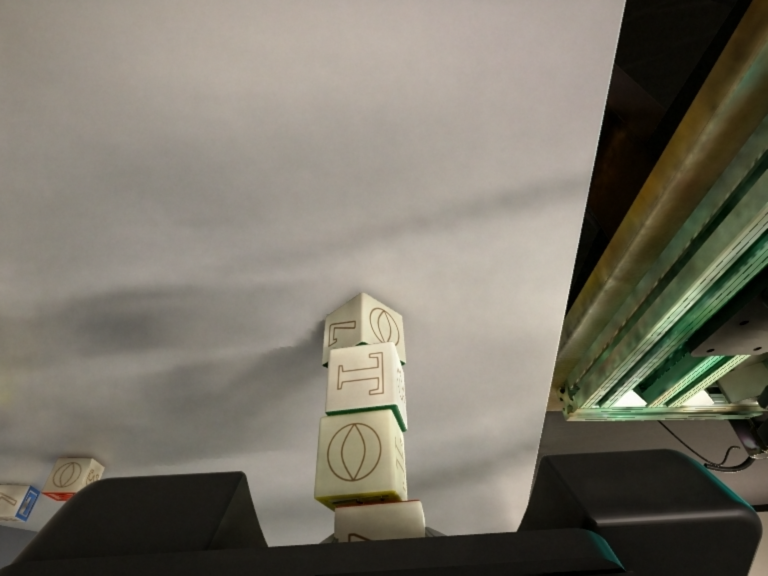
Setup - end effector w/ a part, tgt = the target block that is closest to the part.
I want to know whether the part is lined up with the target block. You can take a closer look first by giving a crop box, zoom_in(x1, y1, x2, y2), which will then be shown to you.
zoom_in(270, 326, 520, 576)
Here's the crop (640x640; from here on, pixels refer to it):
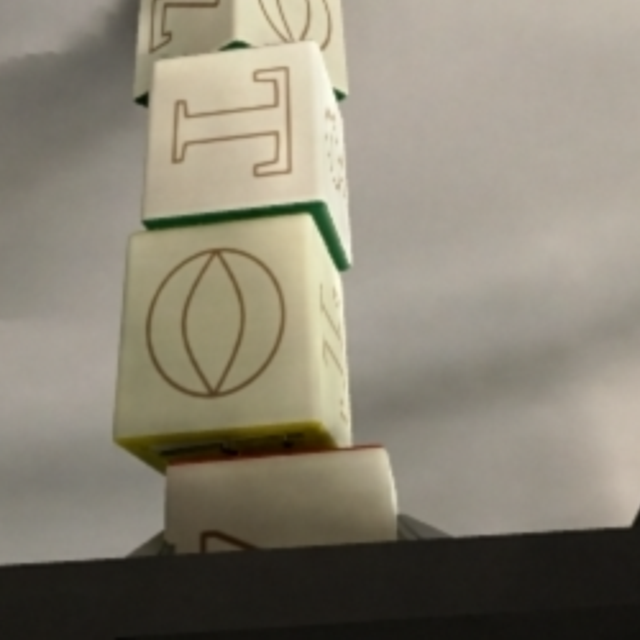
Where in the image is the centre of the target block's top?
(239, 457)
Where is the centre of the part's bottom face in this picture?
(287, 473)
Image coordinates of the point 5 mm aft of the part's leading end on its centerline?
(289, 513)
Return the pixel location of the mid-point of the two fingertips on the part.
(278, 551)
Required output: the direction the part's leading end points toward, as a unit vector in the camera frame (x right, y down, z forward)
[-0.06, -0.76, 0.65]
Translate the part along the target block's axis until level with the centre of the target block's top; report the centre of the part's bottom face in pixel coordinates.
(287, 456)
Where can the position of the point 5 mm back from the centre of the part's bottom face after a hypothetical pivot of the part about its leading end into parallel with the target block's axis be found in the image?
(289, 513)
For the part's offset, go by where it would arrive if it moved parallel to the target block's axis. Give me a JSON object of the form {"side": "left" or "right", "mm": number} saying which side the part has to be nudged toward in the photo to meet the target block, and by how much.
{"side": "left", "mm": 7.1}
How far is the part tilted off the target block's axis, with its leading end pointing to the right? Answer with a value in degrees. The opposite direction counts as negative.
-1
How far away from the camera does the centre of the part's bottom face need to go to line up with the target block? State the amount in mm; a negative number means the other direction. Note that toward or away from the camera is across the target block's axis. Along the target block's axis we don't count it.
0.1
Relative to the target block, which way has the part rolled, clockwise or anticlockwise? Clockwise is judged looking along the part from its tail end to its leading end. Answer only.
clockwise
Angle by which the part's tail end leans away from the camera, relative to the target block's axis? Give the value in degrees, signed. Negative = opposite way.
0
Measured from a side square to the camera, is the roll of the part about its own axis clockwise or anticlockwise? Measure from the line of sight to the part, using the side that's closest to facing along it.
anticlockwise
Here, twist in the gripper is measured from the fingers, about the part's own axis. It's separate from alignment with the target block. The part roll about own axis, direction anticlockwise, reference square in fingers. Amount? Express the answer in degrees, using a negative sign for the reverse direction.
8
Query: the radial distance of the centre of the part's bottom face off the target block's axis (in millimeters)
7.1
